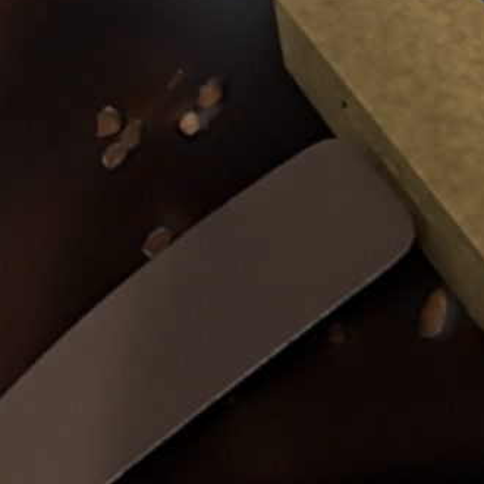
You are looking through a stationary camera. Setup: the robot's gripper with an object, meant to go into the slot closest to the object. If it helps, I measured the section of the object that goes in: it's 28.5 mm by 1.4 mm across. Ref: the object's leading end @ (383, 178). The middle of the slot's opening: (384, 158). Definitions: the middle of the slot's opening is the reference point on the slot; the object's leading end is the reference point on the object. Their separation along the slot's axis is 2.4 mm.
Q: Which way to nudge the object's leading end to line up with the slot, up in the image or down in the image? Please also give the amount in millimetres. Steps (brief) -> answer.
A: Leading end at (383, 178), slot at (384, 158)
Gap along the axis ≈ 2.4 mm
Pushed straight in, it lands at (394, 172)
Its miss has a component of 16.8 px down in the image
Scale that way ≈ 5.33 px/mm
Offset = 16.8 / 5.33 = 3.2 mm
So: Up, 3.2 mm
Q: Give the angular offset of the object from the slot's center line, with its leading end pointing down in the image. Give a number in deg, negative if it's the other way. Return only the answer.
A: -3
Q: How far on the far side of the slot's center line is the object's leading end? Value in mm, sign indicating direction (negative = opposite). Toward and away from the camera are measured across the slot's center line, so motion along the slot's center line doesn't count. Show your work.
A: Leading end at (383, 178), slot at (384, 158)
Gap along the axis ≈ 2.4 mm
Pushed straight in, it lands at (394, 172)
Its miss has a component of 1.2 px closer to the camera
Scale that way ≈ 1.69 px/mm
Offset = 1.2 / 1.69 = 0.7 mm
So: -0.7
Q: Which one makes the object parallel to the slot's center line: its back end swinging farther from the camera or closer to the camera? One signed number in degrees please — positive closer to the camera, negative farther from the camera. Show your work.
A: If it were straight, the object would be seen about 73° from end-on
It's seen about 76° from end-on
Its back end leans 76 - 73 = 3° farther from the camera, so its leading end points closer to the camera
So: 3
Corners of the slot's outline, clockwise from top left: (342, 99), (434, 217), (431, 224), (342, 108)
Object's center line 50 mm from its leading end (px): (166, 338)
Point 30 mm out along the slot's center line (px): (245, 245)
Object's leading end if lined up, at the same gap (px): (374, 164)
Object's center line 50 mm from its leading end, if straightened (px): (155, 331)
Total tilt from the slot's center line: 4°
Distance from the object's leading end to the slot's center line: 3.2 mm
